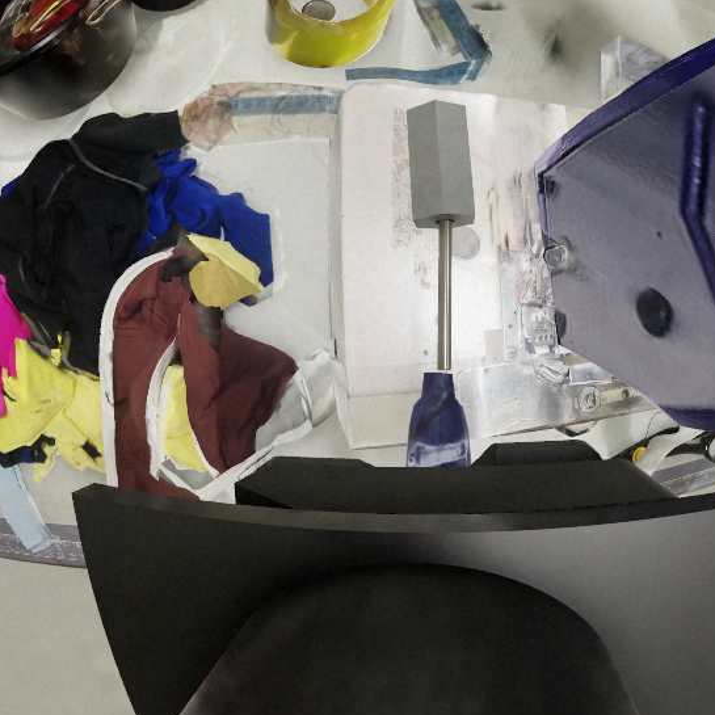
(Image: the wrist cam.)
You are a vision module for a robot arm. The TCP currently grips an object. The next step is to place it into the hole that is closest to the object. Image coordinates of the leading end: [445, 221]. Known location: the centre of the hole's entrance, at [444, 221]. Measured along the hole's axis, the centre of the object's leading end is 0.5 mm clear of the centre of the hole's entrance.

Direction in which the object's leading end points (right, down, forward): [0.00, -0.99, 0.15]
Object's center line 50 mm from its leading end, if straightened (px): [455, 364]
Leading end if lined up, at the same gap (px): [444, 223]
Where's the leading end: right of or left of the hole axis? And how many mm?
Right, 0.3 mm
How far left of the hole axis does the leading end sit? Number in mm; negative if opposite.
-0.3
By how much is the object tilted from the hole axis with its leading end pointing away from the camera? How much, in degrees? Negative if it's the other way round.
6
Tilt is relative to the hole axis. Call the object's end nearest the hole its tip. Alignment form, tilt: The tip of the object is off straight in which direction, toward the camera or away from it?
The tip is off straight by 6° away from the camera.
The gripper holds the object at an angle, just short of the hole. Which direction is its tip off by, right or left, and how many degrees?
Right, 4 degrees
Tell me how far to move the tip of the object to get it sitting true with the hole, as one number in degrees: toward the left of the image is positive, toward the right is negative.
4°
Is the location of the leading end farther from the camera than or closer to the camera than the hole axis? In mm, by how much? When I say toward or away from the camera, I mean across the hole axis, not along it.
Closer, 2.4 mm
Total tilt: 7°
